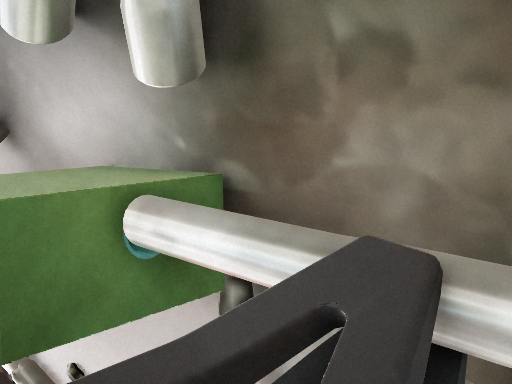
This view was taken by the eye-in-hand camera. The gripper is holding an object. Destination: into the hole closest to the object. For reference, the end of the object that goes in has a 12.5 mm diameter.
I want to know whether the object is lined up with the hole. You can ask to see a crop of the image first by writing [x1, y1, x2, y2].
[20, 70, 250, 300]
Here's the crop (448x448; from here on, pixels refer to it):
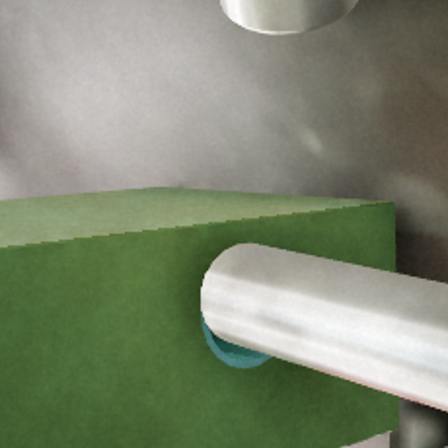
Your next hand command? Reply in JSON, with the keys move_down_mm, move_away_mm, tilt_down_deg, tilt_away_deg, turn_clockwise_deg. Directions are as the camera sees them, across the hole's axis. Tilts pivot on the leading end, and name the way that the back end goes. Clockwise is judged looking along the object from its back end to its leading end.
{"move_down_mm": 1.6, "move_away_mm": 5.8, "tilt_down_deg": -4, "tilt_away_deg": 6, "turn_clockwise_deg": 0}
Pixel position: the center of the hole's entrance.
(250, 306)
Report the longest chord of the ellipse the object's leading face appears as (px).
100
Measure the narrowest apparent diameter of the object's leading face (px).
82
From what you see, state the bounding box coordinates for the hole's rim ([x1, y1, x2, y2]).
[206, 250, 291, 361]
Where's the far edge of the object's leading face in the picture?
(277, 297)
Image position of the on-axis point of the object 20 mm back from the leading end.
(338, 318)
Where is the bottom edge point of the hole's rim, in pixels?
(241, 361)
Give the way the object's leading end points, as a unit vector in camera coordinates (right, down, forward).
[-0.70, -0.12, 0.70]
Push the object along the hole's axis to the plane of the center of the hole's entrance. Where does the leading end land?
(218, 288)
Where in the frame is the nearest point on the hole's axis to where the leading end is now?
(269, 308)
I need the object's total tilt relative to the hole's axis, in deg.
7
